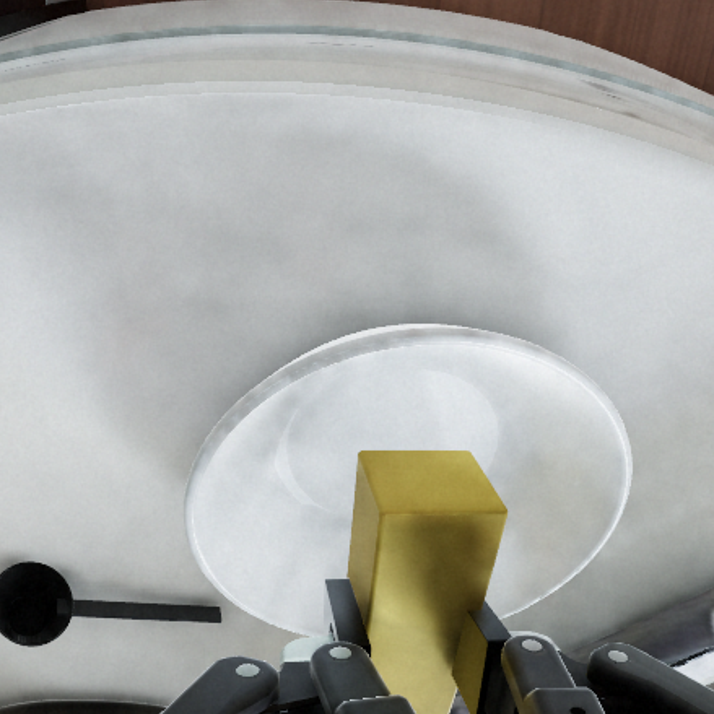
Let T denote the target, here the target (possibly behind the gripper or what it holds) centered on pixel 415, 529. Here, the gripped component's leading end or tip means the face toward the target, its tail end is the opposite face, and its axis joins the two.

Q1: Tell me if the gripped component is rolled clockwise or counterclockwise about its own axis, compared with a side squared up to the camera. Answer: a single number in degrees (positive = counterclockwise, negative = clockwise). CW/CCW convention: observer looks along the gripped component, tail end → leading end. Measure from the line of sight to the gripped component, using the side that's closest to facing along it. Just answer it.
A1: -18
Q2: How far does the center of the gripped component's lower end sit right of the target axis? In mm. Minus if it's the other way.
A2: -8
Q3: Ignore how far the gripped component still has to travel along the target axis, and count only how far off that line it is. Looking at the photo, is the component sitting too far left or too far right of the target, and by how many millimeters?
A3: Too far left, 8 mm
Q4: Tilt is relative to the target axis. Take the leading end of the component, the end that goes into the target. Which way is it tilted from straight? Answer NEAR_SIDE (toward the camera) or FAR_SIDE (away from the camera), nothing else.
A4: FAR_SIDE
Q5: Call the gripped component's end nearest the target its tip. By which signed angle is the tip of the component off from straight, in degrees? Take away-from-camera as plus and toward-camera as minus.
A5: +13°
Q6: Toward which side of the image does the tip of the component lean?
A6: Left
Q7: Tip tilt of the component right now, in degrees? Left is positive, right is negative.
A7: +4°
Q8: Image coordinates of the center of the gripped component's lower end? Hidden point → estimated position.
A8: [396, 580]
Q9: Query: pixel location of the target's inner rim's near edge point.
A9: [380, 351]
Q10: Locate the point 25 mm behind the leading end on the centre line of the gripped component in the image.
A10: [413, 645]
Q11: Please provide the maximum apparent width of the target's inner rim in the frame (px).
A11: 427 px
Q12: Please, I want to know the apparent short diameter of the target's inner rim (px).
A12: 288 px
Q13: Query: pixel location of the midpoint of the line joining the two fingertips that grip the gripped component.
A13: [395, 612]
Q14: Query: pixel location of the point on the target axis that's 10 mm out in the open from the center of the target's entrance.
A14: [420, 556]
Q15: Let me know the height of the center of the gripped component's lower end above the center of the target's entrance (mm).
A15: 17 mm
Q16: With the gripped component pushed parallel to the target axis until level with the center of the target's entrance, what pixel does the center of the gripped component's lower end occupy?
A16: [388, 534]
